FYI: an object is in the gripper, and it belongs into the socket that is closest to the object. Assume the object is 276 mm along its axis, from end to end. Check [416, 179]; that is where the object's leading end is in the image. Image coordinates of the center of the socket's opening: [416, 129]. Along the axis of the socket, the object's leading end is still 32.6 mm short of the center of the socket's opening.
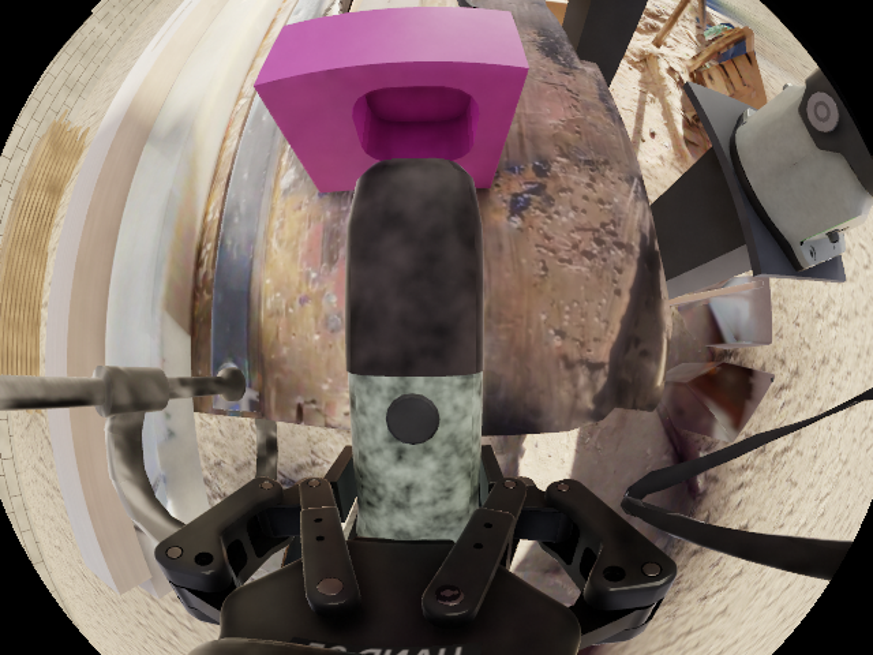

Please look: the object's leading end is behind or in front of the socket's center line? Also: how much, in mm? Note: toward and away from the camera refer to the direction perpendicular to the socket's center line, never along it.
In front, 0.8 mm
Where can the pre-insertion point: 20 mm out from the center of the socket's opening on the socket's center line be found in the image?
[415, 158]
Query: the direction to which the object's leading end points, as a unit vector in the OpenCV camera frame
[0.00, -1.00, -0.02]
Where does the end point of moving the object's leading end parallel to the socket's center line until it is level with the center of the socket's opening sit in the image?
[417, 128]
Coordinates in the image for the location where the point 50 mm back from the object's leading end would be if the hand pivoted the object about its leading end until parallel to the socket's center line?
[415, 280]
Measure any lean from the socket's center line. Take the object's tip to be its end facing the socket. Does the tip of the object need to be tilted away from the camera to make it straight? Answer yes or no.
yes
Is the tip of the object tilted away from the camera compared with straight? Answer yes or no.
no
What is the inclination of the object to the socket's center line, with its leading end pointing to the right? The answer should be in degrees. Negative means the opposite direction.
0
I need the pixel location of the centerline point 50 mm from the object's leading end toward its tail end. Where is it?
[415, 283]
